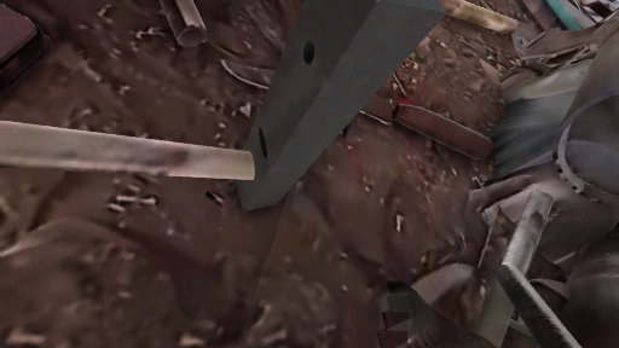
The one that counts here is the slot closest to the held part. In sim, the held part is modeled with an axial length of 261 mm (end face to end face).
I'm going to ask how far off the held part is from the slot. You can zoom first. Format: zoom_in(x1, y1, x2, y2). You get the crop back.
zoom_in(160, 90, 300, 230)
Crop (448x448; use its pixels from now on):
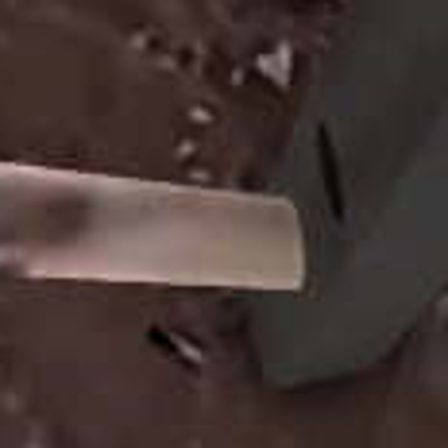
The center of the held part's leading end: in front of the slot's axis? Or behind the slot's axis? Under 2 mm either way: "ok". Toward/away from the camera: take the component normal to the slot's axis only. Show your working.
Leading end at [294, 243], slot at [329, 172]
Gap along the axis ≈ 8.7 mm
Pushed straight in, it lands at [350, 236]
Its miss has a component of 12.8 px toward the viewer
Scale that way ≈ 2.33 px/mm
Offset = 12.8 / 2.33 = 5.5 mm
=> in front
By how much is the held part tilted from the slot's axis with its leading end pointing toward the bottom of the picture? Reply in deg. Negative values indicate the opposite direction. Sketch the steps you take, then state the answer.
Leading end at [294, 243]
30 mm back along its center line: [83, 224]
If it were straight, that would be at [72, 273]
The difference has a component of 47.6 px toward the top of the picture
At about 7.92 px/mm, that's 47.6 / 7.92 = 6.0 mm
Its rear end leans asin(6.0 / 30) = 12° that way, so its leading end points toward the bottom of the picture
=> 12
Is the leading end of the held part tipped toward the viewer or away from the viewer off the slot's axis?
away
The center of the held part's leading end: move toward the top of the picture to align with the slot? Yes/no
yes
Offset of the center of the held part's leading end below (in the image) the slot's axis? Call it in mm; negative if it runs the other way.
9.9
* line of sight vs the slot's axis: 70°
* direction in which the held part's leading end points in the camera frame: [0.74, 0.06, 0.67]
